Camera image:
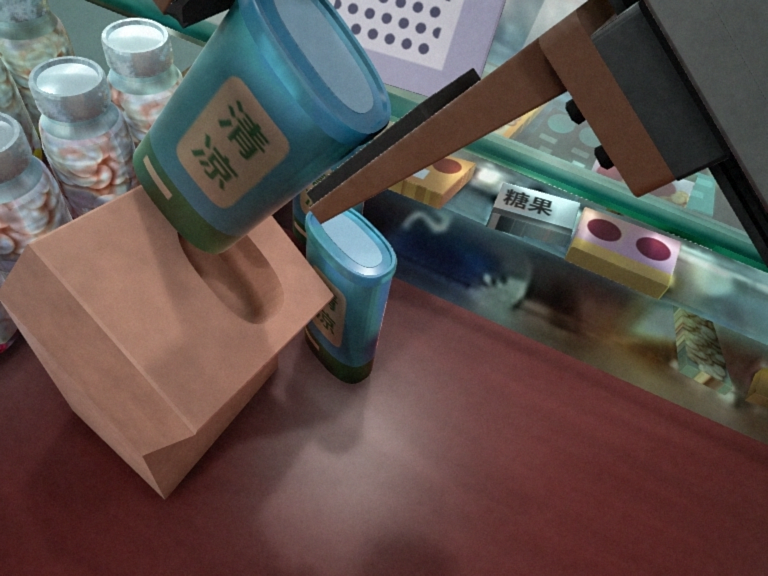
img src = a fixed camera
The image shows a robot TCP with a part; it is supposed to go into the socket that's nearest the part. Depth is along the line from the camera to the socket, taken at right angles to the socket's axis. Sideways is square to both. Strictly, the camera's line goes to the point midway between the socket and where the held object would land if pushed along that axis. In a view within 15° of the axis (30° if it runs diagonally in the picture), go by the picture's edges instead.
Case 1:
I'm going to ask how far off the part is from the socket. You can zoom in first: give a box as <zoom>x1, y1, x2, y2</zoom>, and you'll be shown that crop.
<zoom>0, 0, 450, 450</zoom>
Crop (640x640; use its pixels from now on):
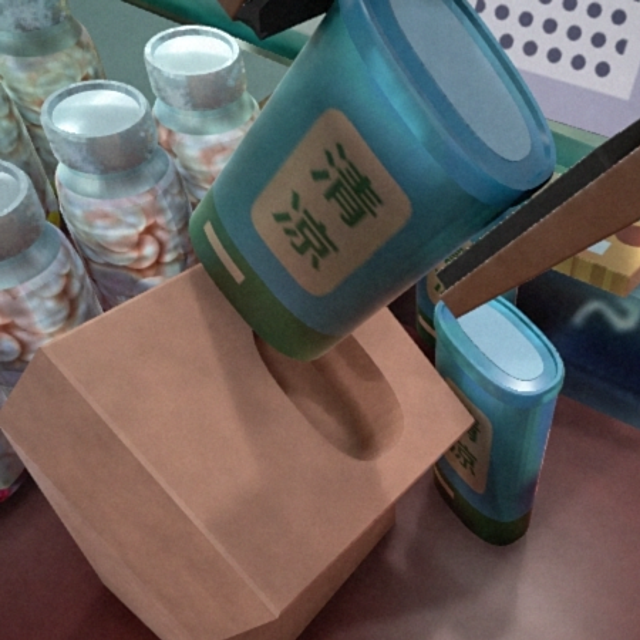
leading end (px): (267, 279)
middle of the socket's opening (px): (331, 377)
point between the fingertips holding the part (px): (397, 134)
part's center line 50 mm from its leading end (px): (376, 162)
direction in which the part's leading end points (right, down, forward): [-0.61, 0.28, 0.74]
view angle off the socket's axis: 36.1°
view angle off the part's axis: 32.3°
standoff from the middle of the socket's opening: 7.5 mm
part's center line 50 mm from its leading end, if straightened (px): (390, 150)
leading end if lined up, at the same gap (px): (348, 364)
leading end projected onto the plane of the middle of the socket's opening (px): (253, 294)
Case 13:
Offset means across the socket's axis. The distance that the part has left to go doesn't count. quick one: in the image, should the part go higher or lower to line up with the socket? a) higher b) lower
b
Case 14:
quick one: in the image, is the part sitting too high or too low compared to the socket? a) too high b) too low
a
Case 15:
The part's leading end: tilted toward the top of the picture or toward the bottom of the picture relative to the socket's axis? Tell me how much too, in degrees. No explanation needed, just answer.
up, 0.3°
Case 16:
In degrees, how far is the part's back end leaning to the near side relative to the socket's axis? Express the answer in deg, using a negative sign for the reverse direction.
+5.1
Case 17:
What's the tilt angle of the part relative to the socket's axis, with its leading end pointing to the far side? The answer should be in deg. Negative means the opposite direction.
+5.1
